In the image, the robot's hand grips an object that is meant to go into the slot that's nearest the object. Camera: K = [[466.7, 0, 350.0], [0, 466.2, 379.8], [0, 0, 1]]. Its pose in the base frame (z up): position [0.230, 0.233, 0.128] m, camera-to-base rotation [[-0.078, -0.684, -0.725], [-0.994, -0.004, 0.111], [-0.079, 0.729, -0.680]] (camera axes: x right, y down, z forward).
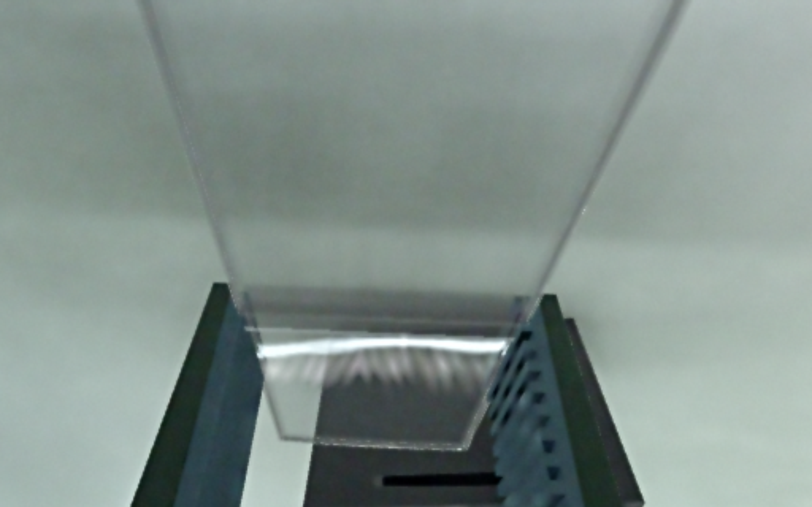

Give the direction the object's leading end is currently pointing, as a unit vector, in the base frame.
[-0.98, 0.08, -0.21]
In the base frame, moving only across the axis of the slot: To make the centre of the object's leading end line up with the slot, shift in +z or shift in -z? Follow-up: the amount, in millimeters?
+z, 6.8 mm
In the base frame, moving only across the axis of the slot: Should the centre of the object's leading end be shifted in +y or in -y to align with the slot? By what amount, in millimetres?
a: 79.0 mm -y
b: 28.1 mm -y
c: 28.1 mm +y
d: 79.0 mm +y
b
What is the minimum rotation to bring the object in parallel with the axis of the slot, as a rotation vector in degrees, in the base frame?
[-1, 12, 11]
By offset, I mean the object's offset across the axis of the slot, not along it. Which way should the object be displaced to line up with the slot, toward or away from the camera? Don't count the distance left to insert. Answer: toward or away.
toward
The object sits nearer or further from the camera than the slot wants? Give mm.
Further, 9.0 mm.
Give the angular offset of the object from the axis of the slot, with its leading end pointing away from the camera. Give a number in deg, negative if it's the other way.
13
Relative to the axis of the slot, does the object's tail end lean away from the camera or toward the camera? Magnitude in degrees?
Toward, 13 deg
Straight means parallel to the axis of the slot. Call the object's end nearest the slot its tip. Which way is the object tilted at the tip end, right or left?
Left
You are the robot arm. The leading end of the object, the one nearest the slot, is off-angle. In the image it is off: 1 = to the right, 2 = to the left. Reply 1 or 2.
2
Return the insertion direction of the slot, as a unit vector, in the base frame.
[-0.99, -0.11, 0.00]
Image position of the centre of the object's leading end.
(372, 444)
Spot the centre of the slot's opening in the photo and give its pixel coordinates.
(481, 479)
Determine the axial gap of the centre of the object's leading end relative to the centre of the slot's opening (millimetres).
8.1 mm
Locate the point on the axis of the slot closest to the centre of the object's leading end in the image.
(482, 462)
